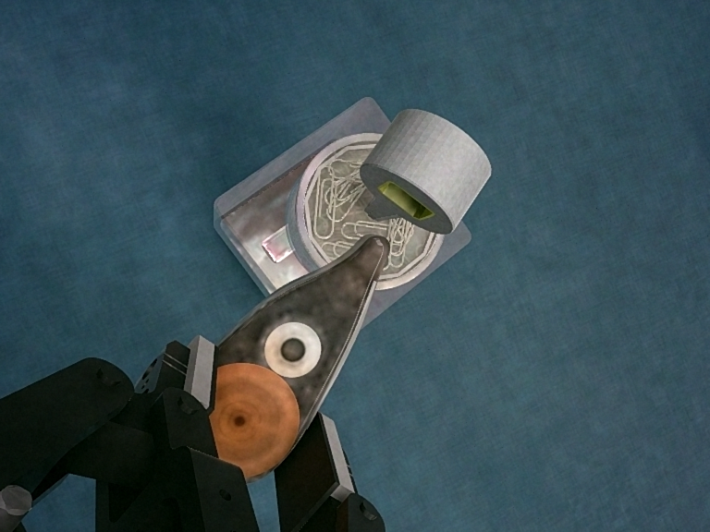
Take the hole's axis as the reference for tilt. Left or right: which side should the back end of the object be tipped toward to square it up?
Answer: Right
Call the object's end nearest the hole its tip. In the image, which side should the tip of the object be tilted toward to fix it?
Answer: Left
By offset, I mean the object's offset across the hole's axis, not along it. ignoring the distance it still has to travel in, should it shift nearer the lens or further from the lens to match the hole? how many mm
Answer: further from the lens, 2.1 mm
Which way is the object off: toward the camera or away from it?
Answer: Toward the camera, 2.1 mm.
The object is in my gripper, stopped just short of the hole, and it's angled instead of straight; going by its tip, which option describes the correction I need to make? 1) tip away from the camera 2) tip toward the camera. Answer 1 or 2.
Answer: 1
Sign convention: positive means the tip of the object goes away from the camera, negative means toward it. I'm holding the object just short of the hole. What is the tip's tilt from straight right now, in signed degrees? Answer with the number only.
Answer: -8
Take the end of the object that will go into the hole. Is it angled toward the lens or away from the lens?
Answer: Toward the lens
